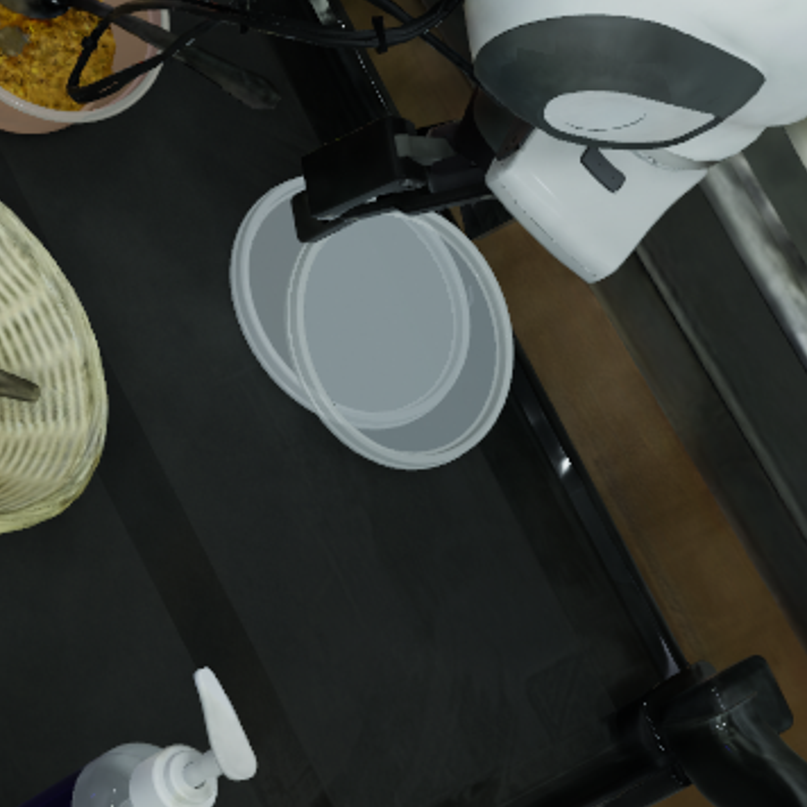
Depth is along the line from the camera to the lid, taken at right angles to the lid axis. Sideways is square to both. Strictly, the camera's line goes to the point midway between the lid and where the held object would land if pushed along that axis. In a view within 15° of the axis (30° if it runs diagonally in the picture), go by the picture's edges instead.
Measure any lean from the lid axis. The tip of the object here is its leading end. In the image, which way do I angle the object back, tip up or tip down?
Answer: Tip down
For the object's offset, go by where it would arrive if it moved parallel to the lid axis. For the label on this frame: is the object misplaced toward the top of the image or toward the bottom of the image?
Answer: Bottom
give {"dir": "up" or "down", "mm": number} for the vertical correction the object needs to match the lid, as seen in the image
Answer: {"dir": "up", "mm": 24.1}
